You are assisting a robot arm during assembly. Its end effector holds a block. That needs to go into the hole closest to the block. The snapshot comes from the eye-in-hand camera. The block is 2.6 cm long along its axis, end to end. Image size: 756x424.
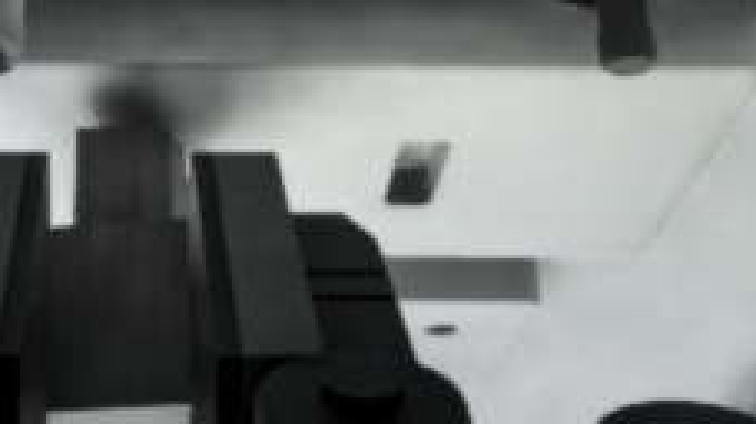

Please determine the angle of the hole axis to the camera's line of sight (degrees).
69 deg
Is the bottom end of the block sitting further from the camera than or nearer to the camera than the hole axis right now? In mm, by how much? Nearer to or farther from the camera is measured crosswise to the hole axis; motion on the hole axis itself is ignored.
Nearer, 8.8 mm
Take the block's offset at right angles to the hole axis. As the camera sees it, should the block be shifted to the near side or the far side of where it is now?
the far side
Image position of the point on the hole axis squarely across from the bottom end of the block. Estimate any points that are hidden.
(132, 201)
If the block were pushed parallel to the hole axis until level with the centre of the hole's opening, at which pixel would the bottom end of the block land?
(138, 135)
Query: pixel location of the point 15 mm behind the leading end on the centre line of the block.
(137, 326)
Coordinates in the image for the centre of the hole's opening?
(133, 170)
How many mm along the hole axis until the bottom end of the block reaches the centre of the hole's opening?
3.1 mm
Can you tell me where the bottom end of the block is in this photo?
(138, 167)
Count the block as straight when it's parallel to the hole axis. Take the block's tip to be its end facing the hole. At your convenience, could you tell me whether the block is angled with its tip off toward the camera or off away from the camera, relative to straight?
Away
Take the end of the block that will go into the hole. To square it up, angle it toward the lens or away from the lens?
Toward the lens
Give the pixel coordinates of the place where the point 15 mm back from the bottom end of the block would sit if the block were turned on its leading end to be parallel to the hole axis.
(137, 331)
